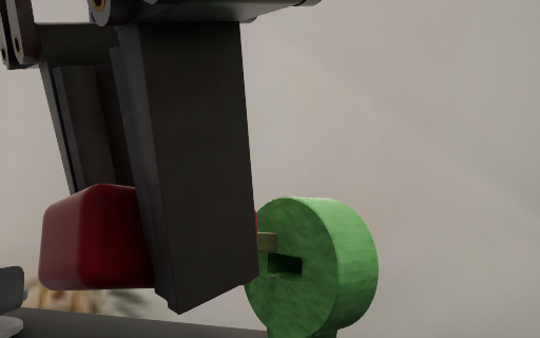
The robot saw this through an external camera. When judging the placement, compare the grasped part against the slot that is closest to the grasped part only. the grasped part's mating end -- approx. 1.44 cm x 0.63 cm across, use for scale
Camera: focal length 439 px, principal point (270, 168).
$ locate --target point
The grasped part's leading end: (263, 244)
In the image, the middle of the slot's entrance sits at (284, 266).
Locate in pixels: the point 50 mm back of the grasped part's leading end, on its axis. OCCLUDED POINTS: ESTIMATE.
(117, 239)

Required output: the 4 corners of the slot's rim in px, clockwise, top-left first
(267, 251), (302, 258), (301, 283), (266, 275)

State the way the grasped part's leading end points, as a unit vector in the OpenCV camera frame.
[0.73, 0.14, 0.67]

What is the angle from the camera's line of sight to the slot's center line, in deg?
46°

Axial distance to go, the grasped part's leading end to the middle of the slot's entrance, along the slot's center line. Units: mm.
1.8 mm

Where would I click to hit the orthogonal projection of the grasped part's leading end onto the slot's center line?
(279, 267)

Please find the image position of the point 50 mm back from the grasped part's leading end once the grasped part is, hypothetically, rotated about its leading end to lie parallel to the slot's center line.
(116, 253)

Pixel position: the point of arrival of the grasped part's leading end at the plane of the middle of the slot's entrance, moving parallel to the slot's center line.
(267, 243)

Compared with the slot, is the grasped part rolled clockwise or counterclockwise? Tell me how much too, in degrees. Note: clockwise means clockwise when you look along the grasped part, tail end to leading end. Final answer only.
counterclockwise, 10°

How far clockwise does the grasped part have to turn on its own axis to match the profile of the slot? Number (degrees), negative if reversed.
+10

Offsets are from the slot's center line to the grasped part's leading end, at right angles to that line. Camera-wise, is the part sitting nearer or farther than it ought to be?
farther

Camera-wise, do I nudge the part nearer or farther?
nearer

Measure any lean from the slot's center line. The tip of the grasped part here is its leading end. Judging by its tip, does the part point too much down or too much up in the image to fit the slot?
down

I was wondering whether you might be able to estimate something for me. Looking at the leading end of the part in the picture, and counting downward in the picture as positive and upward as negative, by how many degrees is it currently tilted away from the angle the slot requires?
+4°

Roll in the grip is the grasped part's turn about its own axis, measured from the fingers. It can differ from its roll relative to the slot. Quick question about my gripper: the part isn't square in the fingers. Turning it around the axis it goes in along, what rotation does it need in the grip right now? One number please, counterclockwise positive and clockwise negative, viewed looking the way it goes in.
-15°

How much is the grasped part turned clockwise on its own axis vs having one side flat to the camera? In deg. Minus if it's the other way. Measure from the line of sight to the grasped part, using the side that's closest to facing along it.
-5
